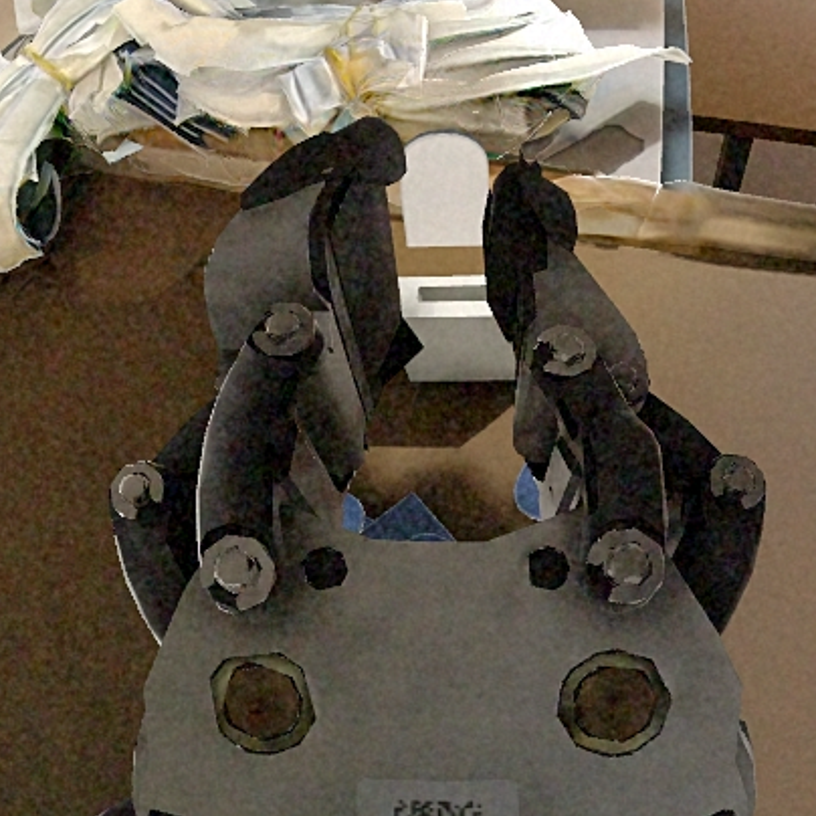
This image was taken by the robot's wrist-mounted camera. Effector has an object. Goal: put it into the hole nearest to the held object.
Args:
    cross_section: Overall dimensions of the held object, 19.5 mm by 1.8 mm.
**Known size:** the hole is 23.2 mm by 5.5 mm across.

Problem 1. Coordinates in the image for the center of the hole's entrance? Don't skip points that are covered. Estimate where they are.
[458, 293]
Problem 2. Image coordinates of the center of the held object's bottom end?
[447, 243]
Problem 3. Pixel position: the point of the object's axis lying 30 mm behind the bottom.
[443, 157]
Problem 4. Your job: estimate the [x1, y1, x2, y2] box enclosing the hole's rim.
[416, 284, 500, 302]
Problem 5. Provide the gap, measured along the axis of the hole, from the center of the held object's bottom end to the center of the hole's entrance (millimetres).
27.9 mm
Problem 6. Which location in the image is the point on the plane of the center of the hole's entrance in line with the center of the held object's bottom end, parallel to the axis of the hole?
[460, 310]
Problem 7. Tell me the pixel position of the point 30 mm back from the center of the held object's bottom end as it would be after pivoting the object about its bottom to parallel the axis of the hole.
[430, 147]
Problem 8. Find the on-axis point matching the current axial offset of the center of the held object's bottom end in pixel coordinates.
[445, 226]
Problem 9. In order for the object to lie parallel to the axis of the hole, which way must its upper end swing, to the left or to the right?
Left
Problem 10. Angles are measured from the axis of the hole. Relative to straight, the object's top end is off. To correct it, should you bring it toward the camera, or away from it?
away
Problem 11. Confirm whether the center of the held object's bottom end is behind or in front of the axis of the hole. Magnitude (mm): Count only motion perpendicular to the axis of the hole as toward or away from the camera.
In front, 5.8 mm
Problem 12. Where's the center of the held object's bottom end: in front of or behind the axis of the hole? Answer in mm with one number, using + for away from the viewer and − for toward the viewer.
-5.8
